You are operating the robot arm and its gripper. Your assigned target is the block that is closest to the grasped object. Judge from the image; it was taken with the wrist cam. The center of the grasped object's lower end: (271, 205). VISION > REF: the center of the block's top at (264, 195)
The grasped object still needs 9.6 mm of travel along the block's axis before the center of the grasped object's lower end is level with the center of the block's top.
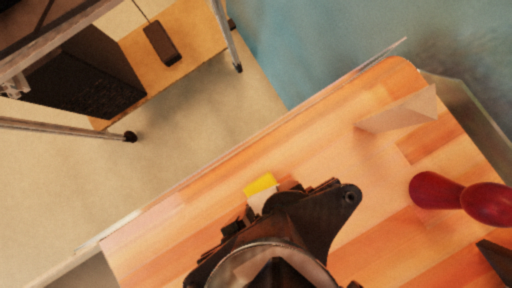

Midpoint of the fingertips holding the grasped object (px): (271, 206)
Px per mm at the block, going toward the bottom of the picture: 1.1
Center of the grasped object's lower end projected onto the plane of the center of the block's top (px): (271, 202)
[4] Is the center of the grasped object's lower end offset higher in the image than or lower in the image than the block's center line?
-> Lower
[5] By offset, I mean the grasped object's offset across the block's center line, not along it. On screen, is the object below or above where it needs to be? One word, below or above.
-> below
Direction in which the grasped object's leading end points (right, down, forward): [0.10, 0.08, 0.99]
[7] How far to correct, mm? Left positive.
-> 6.0 mm
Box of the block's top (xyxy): [242, 172, 287, 217]
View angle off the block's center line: 11°
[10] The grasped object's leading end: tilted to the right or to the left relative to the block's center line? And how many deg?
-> Hard to tell from this view: somewhere between 12° left and 25° right. A closer look or another angle would help.
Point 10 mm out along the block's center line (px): (264, 197)
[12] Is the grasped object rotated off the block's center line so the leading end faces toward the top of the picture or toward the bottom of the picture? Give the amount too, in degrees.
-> Can't tell exactly from this view: probably between 22° up and 14° down. A closer look or another angle would help.
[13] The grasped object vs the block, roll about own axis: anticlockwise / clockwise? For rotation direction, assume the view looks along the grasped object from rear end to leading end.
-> Clockwise
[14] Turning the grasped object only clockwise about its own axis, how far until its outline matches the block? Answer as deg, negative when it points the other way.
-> -8
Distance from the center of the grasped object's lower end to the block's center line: 9.1 mm
